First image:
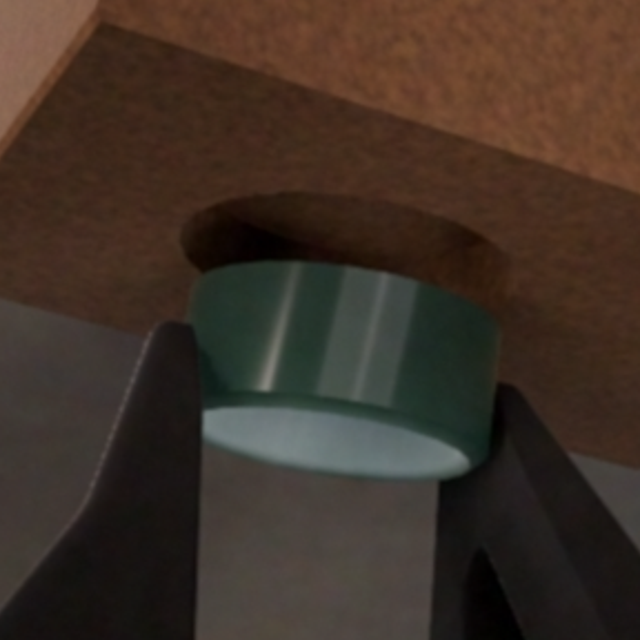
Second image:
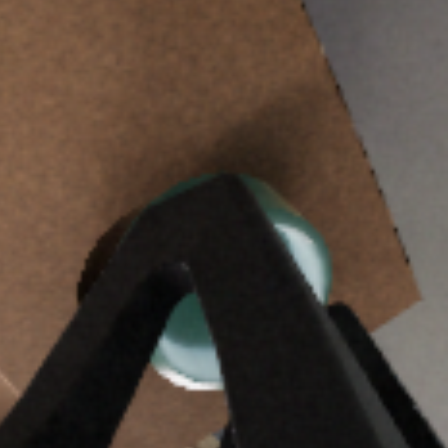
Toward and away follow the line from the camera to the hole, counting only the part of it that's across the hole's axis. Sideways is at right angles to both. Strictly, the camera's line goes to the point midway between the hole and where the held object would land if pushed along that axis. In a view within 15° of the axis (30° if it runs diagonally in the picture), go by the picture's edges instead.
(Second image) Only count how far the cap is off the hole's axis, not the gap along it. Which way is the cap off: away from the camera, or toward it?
toward

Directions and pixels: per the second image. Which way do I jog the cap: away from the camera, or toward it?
away

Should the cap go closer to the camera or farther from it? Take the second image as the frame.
Farther

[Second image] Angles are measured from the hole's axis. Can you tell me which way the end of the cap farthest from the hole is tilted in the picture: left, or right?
Right

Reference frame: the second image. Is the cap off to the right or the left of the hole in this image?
The right
